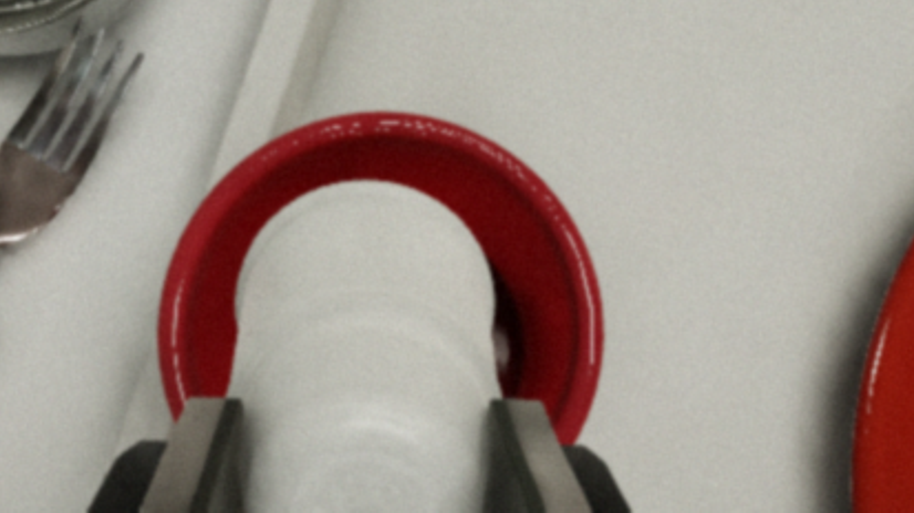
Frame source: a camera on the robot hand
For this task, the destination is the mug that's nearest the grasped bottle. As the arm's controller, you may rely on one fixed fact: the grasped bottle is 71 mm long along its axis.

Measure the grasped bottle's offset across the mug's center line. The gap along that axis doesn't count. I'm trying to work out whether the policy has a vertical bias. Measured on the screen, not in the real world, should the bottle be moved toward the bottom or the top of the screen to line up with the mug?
Bottom
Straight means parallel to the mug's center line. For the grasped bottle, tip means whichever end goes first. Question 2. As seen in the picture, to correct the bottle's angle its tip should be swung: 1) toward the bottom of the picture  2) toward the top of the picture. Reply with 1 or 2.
1
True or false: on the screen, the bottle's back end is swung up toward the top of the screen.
False
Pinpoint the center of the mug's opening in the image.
(380, 324)
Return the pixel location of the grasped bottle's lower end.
(365, 302)
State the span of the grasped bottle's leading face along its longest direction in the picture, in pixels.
256 px
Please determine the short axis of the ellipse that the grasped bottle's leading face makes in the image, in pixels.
238 px
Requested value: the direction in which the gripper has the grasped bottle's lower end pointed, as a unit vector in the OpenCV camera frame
[-0.04, -0.27, 0.96]
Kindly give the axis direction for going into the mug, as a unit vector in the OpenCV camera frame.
[-0.05, 0.19, 0.98]
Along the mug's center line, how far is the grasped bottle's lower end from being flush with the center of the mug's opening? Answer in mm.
Can't tell exactly when looking along the axis: probably 15 to 40 mm. A side view would settle it.
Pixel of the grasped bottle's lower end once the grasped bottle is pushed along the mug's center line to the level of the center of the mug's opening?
(364, 316)
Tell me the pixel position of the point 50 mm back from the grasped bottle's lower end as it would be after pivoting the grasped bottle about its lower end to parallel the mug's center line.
(367, 268)
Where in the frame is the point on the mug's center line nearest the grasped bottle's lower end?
(383, 311)
